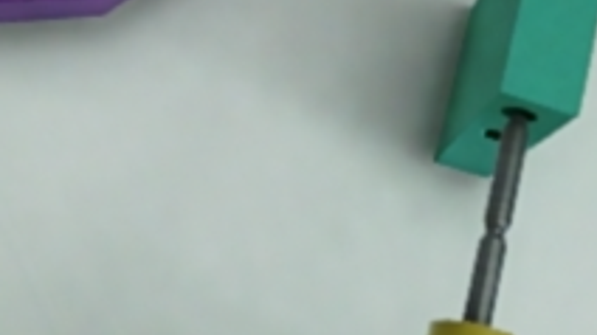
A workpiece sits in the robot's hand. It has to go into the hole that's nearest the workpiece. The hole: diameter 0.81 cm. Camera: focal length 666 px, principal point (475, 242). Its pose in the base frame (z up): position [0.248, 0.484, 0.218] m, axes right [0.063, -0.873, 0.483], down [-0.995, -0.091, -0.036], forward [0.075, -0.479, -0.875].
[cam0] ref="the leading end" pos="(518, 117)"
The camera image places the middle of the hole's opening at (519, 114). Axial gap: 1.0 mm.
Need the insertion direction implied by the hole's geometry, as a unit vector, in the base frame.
[0.98, -0.18, 0.00]
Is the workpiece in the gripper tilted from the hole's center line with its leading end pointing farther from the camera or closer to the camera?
Farther
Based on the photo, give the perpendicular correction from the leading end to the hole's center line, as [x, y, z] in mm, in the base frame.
[-0.1, -0.3, -0.7]
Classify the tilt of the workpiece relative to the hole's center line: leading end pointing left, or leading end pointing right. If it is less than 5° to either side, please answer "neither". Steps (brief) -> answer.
Leading end at (518, 117)
30 mm back along its center line: (492, 246)
If it were straight, that would be at (489, 250)
The difference has a component of 2.2 px right
At about 4.8 px/mm, that's 2.2 / 4.8 = 0.5 mm
Its back end leans asin(0.5 / 30) = 1° that way, so its leading end points left
Answer: neither
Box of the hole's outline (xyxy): [501, 106, 537, 121]
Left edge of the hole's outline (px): (501, 110)
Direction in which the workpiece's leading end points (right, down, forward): [0.20, -0.94, 0.28]
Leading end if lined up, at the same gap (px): (518, 118)
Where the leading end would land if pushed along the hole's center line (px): (519, 113)
